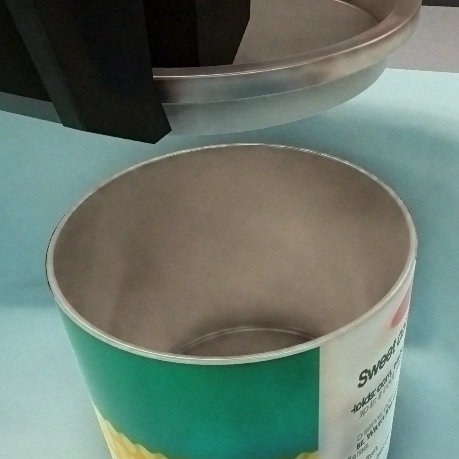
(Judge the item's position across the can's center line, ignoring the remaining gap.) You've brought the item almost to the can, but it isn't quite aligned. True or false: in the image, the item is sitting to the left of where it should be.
True
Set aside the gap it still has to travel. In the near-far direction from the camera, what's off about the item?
It's too far from the camera.
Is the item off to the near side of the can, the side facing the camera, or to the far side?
far
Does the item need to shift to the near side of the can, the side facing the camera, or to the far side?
near
